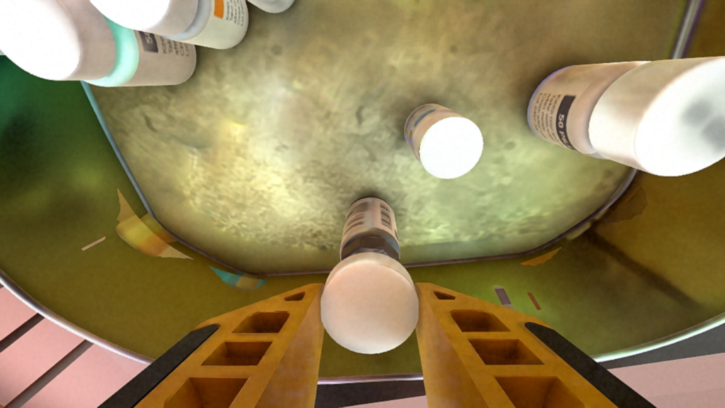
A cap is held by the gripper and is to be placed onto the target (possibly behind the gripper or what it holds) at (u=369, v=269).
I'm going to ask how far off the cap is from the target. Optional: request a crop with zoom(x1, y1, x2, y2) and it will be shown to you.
zoom(280, 200, 450, 370)
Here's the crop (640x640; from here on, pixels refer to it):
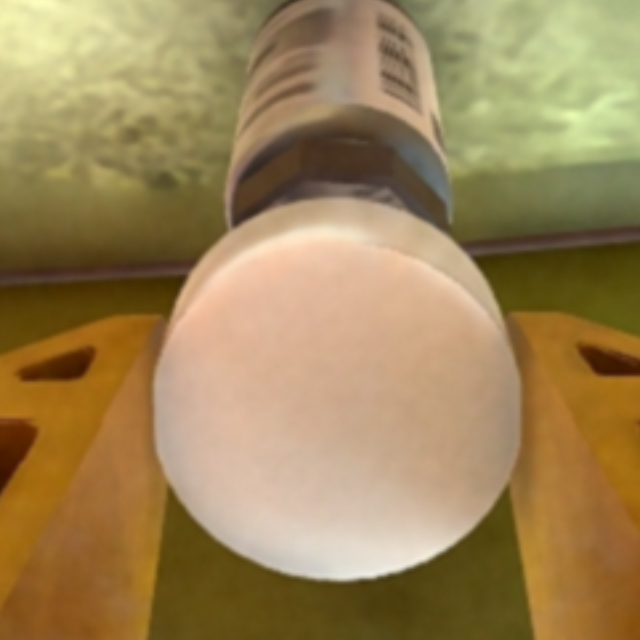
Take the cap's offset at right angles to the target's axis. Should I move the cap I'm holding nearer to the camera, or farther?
I should move it farther.
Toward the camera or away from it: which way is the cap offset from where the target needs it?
Toward
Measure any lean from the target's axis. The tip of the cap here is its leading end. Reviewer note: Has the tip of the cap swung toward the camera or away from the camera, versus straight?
The tip has swung 14° away from the camera.
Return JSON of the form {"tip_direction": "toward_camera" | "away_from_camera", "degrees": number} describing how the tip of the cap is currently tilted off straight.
{"tip_direction": "away_from_camera", "degrees": 14}
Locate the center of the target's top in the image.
[337, 263]
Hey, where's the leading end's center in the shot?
[336, 355]
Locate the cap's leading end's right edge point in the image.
[505, 359]
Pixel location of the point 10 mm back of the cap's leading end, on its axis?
[336, 416]
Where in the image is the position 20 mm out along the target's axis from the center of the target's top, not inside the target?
[335, 392]
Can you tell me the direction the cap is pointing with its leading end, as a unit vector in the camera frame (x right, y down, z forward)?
[0.02, -0.19, 0.98]
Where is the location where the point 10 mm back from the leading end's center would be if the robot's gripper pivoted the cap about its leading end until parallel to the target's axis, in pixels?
[335, 438]
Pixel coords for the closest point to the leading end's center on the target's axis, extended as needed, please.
[335, 399]
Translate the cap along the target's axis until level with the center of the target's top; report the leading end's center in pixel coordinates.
[337, 224]
